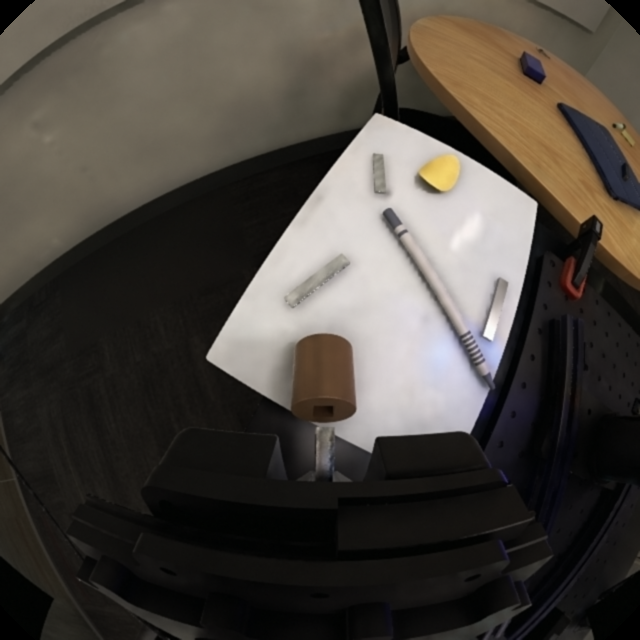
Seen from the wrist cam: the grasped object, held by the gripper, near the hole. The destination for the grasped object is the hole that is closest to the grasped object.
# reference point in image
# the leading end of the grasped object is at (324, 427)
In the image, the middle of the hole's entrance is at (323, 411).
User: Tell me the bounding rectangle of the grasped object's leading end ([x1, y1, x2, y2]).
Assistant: [315, 426, 334, 428]
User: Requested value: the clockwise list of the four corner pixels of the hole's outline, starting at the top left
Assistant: (313, 405), (335, 405), (333, 416), (312, 416)
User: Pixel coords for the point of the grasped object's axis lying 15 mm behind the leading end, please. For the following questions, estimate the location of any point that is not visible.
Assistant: (324, 453)
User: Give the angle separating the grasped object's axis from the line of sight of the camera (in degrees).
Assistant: 86
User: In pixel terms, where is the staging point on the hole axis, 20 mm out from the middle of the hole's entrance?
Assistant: (323, 444)
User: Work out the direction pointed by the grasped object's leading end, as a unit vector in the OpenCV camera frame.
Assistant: [0.02, -0.91, 0.41]
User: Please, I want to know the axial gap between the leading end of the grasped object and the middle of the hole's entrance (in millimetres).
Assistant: 9.1
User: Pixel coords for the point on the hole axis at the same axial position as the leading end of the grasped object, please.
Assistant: (323, 426)
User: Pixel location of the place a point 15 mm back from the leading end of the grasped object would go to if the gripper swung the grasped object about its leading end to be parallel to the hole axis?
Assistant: (324, 452)
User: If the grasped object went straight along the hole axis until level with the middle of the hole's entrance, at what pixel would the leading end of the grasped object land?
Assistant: (324, 412)
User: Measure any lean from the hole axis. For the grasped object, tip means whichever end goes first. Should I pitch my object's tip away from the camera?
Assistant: Yes.
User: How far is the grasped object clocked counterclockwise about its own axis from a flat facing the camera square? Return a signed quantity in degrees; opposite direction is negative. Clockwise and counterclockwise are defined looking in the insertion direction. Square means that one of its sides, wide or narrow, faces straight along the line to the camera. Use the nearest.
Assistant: -3
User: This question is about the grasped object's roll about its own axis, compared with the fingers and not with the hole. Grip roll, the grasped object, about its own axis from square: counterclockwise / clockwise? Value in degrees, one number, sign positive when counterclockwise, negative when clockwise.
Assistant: -3
